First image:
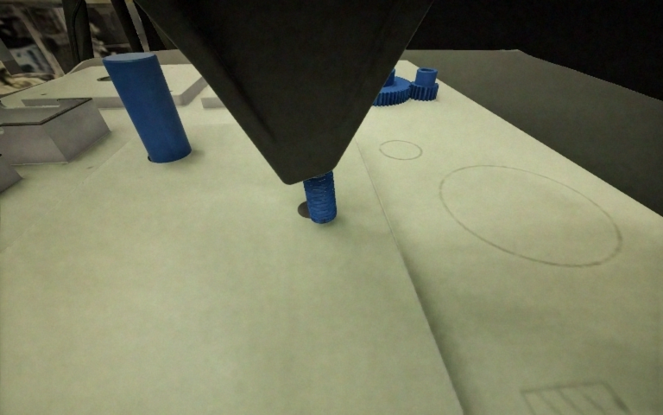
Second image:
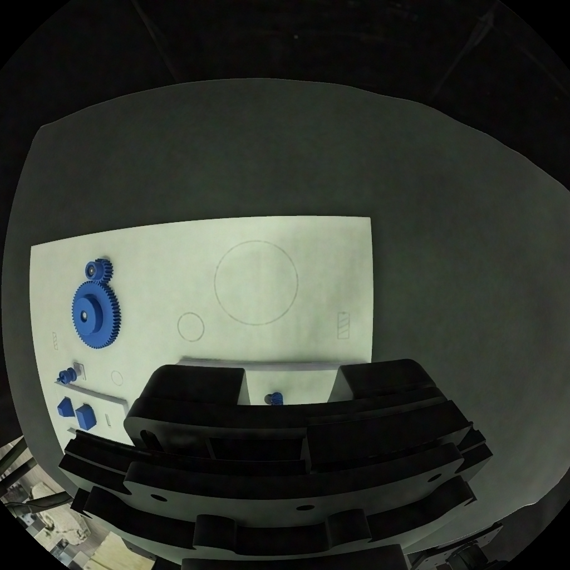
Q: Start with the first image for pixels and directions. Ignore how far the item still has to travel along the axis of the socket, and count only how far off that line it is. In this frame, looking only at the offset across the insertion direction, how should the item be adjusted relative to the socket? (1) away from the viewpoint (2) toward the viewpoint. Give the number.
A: 1

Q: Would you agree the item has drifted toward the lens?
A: Yes

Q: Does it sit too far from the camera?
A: No.

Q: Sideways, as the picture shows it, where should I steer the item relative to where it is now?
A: Further left

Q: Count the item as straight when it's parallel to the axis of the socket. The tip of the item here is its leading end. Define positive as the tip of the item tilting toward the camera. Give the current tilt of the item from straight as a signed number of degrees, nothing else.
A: -5

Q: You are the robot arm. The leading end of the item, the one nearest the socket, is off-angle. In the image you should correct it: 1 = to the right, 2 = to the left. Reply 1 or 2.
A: 2

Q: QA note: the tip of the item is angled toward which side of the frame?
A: Right

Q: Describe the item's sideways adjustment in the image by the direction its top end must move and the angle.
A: Right, 5°
